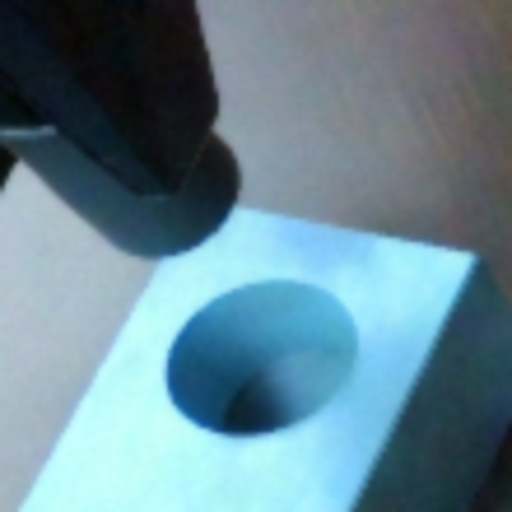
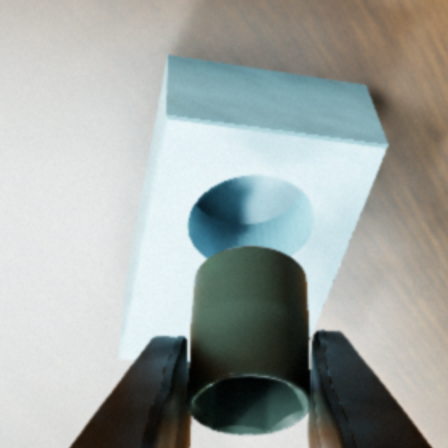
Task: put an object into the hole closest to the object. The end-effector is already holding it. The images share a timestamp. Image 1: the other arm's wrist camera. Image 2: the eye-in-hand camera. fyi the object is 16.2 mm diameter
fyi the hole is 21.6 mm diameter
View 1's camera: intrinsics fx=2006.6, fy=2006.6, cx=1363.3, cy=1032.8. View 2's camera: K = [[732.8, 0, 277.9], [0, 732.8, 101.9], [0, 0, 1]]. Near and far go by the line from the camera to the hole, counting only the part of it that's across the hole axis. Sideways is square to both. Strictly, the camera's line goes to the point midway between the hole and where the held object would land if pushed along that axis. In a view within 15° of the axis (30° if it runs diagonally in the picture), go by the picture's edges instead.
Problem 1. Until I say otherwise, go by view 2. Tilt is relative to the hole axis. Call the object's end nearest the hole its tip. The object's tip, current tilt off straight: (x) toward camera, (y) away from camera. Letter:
x
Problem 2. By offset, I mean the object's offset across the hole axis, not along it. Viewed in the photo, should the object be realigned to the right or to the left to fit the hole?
Right
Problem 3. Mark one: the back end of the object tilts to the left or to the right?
left
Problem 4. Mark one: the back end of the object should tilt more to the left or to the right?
right
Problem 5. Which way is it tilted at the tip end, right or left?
right
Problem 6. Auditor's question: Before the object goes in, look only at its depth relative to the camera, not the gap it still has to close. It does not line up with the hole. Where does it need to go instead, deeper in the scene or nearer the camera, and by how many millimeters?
Deeper in the scene, 6.3 mm
